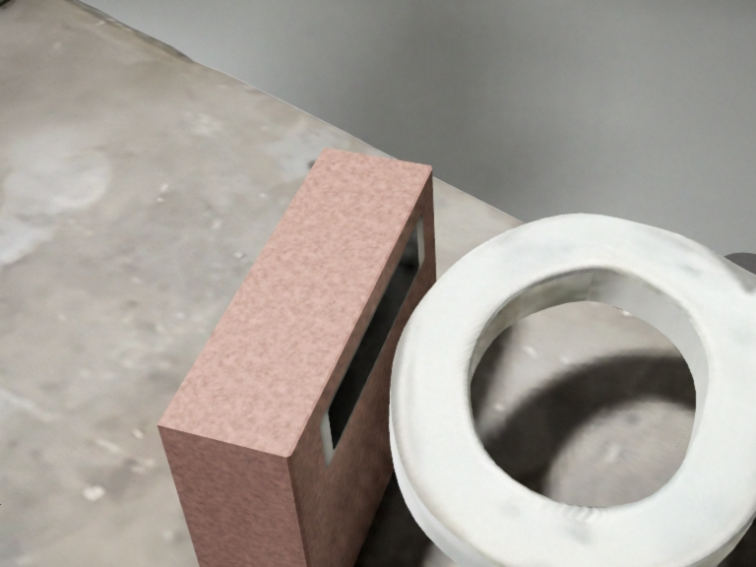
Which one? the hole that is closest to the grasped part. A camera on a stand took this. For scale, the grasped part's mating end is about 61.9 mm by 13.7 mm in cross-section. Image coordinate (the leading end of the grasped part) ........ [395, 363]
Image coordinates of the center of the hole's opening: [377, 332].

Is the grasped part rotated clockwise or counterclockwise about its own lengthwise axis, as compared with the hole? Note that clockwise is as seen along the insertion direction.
counterclockwise

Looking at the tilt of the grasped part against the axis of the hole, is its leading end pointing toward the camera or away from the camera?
toward

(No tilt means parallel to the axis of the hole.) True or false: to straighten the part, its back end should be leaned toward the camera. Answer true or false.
true

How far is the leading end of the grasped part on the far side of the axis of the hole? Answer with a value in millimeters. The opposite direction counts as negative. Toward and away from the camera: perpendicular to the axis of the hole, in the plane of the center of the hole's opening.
-2.3

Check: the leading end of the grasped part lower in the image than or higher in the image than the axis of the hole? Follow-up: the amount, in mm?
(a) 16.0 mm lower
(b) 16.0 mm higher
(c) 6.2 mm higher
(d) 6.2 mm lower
d

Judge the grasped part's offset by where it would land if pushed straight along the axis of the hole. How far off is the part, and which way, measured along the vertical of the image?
6.2 mm toward the bottom

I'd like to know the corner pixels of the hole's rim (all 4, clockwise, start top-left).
[417, 225], [419, 267], [333, 451], [327, 410]

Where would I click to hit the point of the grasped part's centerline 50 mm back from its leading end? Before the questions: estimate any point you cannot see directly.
[606, 410]

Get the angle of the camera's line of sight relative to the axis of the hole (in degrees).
74.3°

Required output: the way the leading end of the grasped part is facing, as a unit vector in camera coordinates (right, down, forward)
[-0.97, -0.21, 0.13]

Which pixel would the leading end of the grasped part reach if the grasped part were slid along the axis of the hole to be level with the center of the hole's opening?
[369, 357]

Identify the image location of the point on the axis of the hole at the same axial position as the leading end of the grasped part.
[403, 338]
